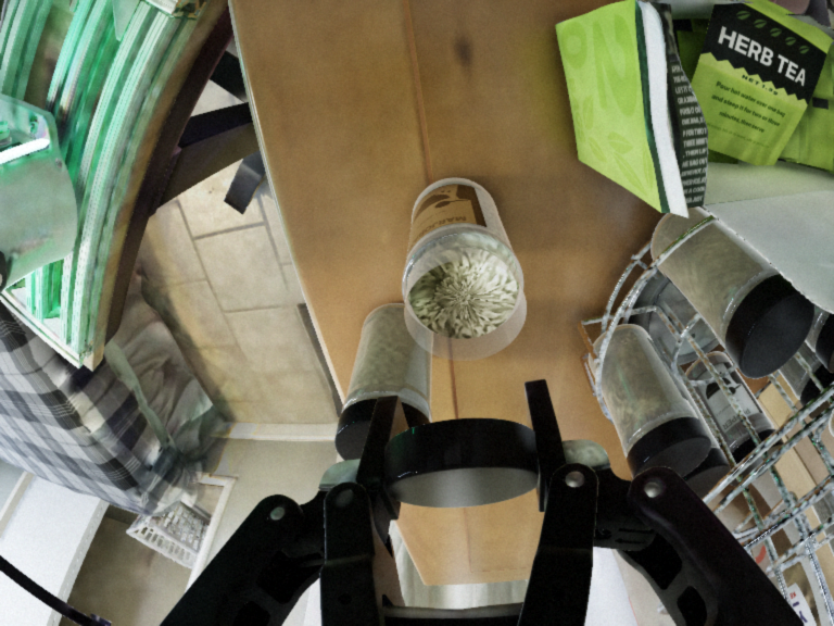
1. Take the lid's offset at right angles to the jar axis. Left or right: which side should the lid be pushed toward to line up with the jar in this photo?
right
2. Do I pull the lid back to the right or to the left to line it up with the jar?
right
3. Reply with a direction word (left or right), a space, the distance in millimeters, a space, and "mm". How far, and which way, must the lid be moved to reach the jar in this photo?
right 4.1 mm
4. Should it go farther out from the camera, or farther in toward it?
Farther in toward the camera, 22.5 mm.
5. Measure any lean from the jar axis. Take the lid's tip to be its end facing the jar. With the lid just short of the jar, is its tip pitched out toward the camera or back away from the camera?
Out toward the camera
